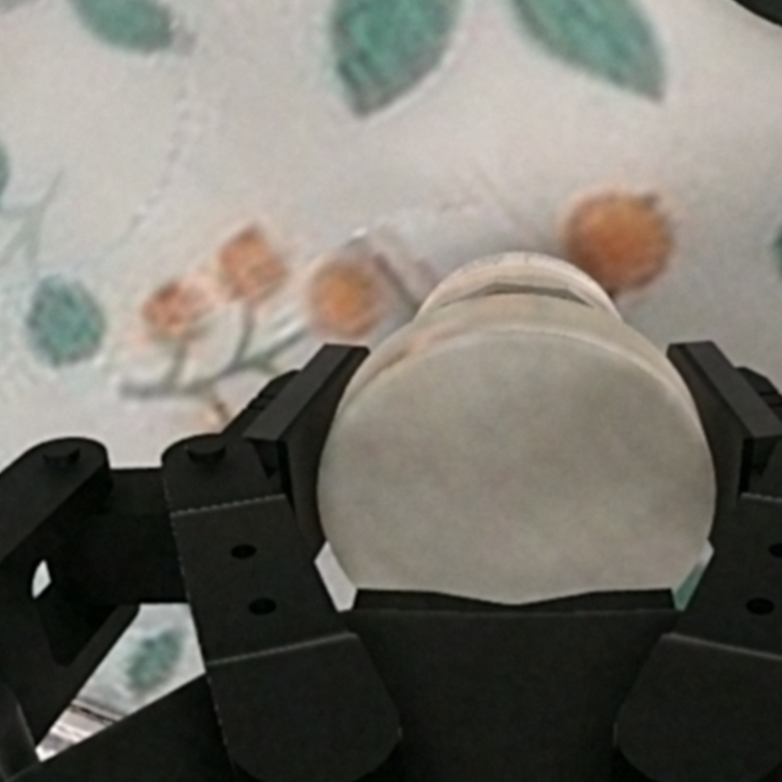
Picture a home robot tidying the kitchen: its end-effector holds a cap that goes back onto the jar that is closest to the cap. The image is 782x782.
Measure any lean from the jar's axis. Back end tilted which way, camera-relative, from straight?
Away from the camera.
